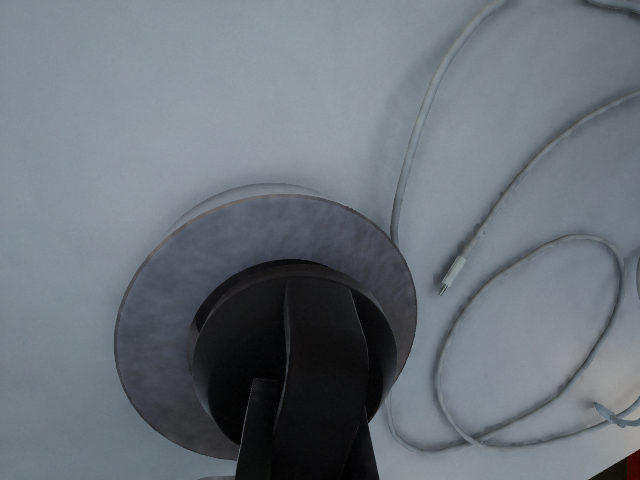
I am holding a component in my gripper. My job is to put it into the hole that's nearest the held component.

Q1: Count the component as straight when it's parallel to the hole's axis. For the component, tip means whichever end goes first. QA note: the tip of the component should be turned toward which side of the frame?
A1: Left
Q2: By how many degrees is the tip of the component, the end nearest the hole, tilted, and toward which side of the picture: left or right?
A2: 9° to the right
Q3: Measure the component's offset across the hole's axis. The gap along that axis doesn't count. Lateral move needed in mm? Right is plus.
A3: -4.7 mm
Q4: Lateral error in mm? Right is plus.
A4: 4.7 mm
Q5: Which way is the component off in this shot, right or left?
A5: It's off to the right.
